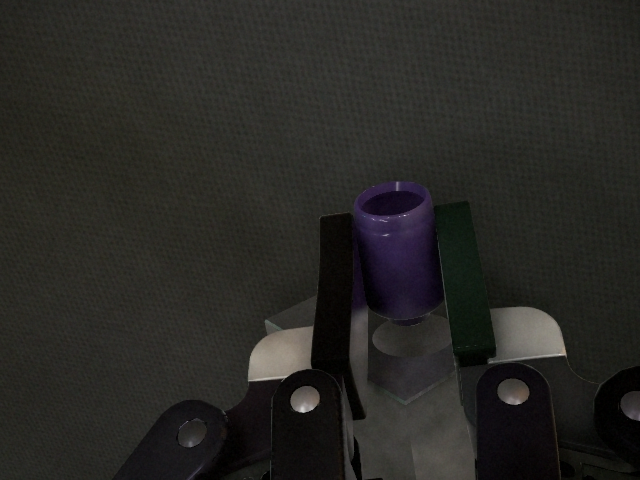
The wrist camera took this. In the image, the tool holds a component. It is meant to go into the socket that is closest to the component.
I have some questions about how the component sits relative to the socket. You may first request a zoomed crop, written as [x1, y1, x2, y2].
[260, 90, 570, 400]
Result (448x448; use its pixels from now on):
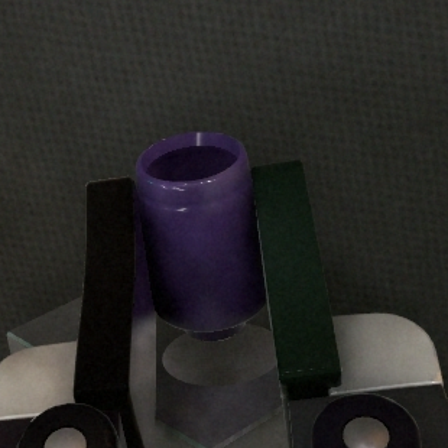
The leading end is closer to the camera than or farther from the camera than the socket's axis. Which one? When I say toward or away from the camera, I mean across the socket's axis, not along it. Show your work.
Leading end at (214, 323), socket at (222, 352)
Gap along the axis ≈ 3.7 mm
Pushed straight in, it lands at (217, 344)
Its miss has a component of 9.2 px farther from the camera
Scale that way ≈ 3.29 px/mm
Offset = 9.2 / 3.29 = 2.8 mm
Answer: Farther
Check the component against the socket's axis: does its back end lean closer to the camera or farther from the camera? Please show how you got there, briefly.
If it were straight, the component would be seen about 61° from end-on
It's seen about 52° from end-on
Its back end leans 61 - 52 = 9° closer to the camera, so its leading end points farther from the camera
Answer: Closer
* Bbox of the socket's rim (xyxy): [162, 322, 283, 385]
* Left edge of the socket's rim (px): (162, 360)
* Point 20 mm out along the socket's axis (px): (206, 234)
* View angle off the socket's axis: 60°
